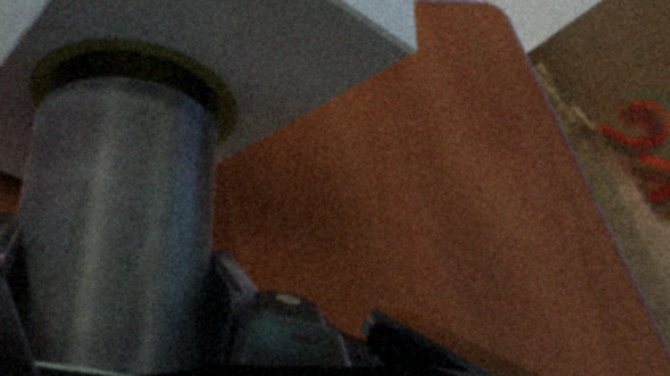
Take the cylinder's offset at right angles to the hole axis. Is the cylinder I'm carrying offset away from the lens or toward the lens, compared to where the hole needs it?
It's offset toward the lens.
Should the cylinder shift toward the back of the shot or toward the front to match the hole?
Toward the back
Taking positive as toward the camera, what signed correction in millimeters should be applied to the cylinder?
-2 mm
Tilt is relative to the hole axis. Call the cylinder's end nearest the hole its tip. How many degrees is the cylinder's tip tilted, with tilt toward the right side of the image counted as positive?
-3°
